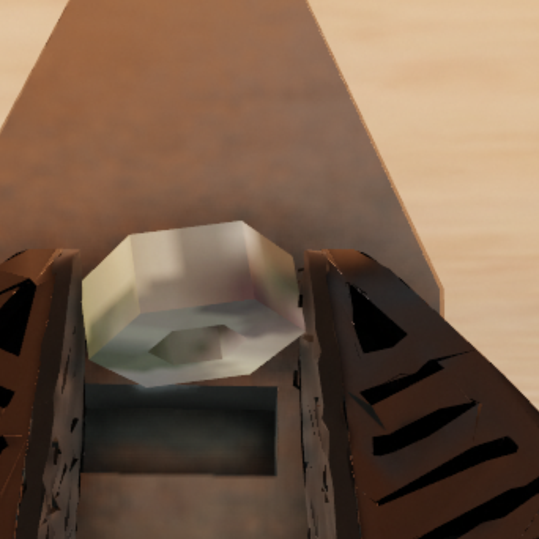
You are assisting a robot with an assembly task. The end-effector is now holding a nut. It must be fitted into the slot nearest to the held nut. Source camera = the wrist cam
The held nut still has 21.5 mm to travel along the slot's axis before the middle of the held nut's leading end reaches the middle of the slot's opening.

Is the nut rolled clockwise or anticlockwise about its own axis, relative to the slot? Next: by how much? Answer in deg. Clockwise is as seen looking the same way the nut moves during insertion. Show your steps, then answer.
Across its leading end, its midline runs from (127, 352) to (257, 335)
Matched to the slot, that would run from (126, 342) to (258, 345)
So it's rolled about 9° anticlockwise
Answer: anticlockwise, 9 degrees
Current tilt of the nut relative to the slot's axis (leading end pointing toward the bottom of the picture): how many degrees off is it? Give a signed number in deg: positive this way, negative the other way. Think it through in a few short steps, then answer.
Leading end at (192, 344)
10 mm back along its center line: (191, 276)
If it were straight, that would be at (189, 291)
The difference has a component of 16.0 px toward the top of the picture
At about 16.4 px/mm, that's 16.0 / 16.4 = 1.0 mm
Its rear end leans asin(1.0 / 10) = 6° that way, so its leading end points toward the bottom of the picture
Answer: +6
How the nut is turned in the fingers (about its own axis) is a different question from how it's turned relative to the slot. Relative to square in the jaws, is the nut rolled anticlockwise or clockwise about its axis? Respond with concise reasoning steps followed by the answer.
Across its leading end, its midline runs from (127, 352) to (257, 335)
Square in the fingers, that would run from (126, 344) to (258, 344)
So it's rolled about 8° anticlockwise
Answer: anticlockwise
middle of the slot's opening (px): (177, 429)
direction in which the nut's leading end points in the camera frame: [-0.01, 0.40, 0.92]
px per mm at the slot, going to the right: 13.5
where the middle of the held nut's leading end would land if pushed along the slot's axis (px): (198, 431)
